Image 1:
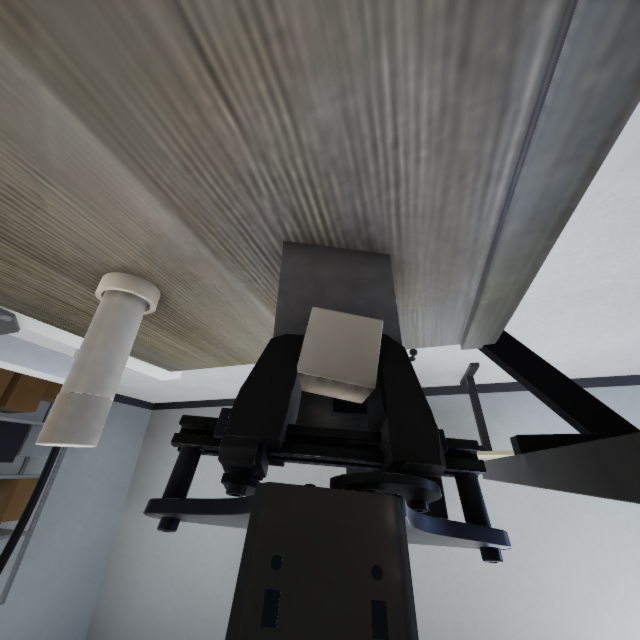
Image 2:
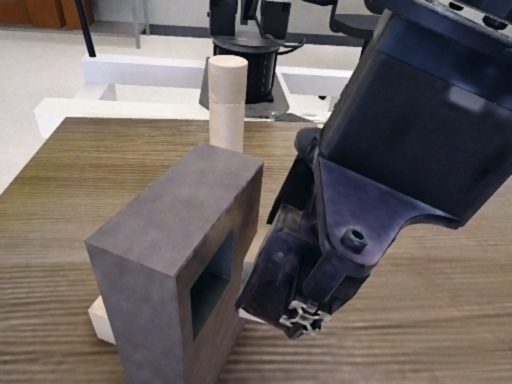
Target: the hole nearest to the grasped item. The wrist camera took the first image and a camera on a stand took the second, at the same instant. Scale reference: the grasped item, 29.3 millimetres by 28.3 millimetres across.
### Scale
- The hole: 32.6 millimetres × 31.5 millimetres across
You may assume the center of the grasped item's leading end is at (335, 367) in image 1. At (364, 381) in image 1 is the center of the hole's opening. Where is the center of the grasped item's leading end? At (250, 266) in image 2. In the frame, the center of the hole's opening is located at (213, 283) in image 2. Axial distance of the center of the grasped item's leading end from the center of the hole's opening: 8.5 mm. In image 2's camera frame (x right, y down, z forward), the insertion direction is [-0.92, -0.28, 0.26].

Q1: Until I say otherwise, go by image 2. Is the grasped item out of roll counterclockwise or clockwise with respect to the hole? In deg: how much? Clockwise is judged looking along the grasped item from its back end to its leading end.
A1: clockwise, 11°
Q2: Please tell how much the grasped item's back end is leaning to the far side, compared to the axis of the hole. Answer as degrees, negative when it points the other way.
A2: 3
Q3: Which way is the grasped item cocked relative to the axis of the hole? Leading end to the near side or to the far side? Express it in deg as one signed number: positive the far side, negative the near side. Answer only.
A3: -3
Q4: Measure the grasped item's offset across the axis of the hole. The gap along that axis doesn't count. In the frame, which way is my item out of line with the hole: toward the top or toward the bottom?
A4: top
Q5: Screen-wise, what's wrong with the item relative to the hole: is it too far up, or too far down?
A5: It's too far up on the screen.
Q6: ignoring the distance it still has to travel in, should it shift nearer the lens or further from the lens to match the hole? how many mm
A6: nearer the lens, 12.6 mm
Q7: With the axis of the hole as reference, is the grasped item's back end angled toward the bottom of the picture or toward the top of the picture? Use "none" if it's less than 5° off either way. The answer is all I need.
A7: up
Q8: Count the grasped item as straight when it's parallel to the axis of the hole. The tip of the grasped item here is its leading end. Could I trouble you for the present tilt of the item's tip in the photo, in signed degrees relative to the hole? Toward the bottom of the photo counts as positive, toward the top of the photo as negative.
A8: +7°
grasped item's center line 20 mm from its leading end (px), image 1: (339, 353)
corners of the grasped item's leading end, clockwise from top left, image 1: (312, 335), (369, 346), (362, 404), (299, 390)
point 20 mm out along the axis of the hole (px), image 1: (377, 369)
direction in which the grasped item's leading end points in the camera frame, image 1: [-0.03, 0.44, 0.90]
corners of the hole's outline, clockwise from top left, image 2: (233, 227), (230, 279), (193, 342), (189, 289)
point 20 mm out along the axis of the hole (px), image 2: (262, 302)
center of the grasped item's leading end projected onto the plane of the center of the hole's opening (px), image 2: (231, 260)
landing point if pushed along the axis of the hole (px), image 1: (332, 373)
